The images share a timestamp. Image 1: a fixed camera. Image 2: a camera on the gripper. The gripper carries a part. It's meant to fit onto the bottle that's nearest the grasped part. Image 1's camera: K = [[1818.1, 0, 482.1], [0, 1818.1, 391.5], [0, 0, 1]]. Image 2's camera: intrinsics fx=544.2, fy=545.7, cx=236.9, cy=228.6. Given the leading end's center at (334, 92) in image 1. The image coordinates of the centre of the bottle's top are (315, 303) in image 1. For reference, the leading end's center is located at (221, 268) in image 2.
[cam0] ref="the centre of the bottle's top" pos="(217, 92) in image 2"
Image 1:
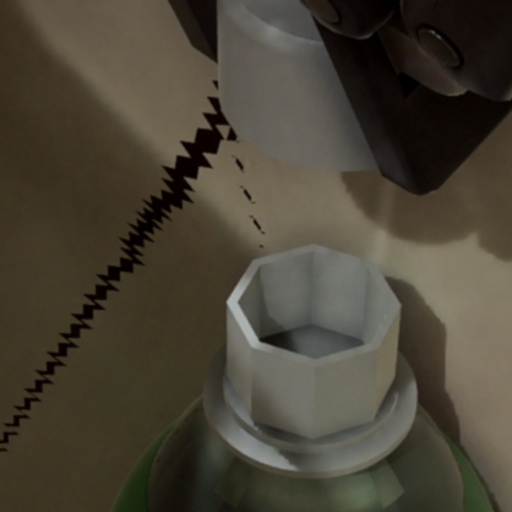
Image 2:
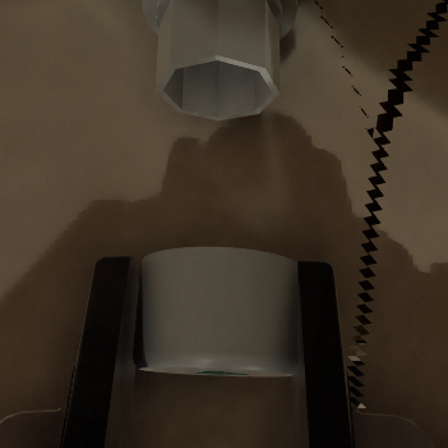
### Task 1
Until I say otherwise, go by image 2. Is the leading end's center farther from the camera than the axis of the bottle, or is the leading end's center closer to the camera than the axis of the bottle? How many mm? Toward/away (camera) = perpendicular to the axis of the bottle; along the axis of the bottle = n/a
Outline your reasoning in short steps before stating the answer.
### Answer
Image 2: leading end at (221, 268), bottle at (217, 92)
Image 1: leading end at (334, 92), bottle at (315, 303)
Let g be the gap along the axis, d the offset away from image 2's camera, and s the offset to the right in image 2
s ≈ 1.9 mm
In image 2 it looks 32.0 mm out along the axis: 0.86 g + 0.5 d = 32.0
In image 1 it looks 1.3 mm across the axis (right is positive): 0.69 d - 0.73 s = 1.3
Solving: g = 34.9 mm, d = 3.9 mm
So: 3.9 mm farther
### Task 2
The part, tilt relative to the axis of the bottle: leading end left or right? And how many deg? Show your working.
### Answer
Leading end at (221, 268)
10 mm back along its center line: (219, 321)
If it were straight, that would be at (220, 321)
The difference has a component of 1.0 px left
At about 5.47 px/mm, that's 1.0 / 5.47 = 0.2 mm
Its rear end leans asin(0.2 / 10) = 1° that way, so its leading end points right
So: 1 degree right
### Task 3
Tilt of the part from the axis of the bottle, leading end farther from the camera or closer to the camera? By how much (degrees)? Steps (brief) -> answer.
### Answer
If it were straight, the part would be seen about 78° from end-on
It's seen about 77° from end-on
Its rear end leans 78 - 77 = 1° closer to the camera, so its leading end points farther from the camera
So: 1 degree farther
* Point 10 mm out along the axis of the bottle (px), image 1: (317, 252)
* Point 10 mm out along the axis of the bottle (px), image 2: (215, 138)
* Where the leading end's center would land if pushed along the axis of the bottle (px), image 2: (226, 102)
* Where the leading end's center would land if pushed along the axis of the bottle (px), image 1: (325, 283)
